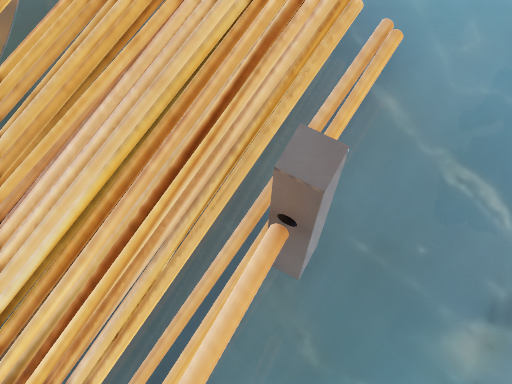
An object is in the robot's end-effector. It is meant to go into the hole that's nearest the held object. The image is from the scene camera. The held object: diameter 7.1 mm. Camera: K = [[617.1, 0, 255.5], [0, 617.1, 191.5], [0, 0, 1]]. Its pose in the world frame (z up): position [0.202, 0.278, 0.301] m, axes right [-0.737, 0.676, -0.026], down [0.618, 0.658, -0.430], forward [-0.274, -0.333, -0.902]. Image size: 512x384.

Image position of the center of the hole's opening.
(287,220)

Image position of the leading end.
(280,229)

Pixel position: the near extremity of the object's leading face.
(282,224)

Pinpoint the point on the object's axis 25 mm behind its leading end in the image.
(247,286)

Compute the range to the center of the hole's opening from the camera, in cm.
21.5 cm

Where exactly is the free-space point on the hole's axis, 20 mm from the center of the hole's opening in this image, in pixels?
(259,268)

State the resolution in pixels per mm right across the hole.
2.9

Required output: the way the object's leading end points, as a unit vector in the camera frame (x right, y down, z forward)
[0.44, -0.69, 0.57]

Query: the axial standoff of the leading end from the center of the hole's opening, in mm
4

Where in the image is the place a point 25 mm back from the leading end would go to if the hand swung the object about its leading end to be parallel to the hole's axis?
(245,291)

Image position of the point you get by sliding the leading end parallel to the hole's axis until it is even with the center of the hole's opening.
(285,220)

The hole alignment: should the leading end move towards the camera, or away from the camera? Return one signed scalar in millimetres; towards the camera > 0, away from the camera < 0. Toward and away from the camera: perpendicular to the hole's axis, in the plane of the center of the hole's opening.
1

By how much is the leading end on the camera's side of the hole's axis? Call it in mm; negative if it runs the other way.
-1

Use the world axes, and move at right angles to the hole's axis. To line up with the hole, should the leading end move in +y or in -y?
+y

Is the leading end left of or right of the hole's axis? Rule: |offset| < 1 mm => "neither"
neither

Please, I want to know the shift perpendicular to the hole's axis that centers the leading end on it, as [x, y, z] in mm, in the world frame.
[-0.2, 0.6, 0.6]

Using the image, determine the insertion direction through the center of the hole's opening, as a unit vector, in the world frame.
[-0.95, -0.32, 0.00]

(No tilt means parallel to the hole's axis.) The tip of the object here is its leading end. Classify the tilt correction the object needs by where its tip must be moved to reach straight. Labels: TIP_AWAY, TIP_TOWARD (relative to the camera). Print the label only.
TIP_TOWARD
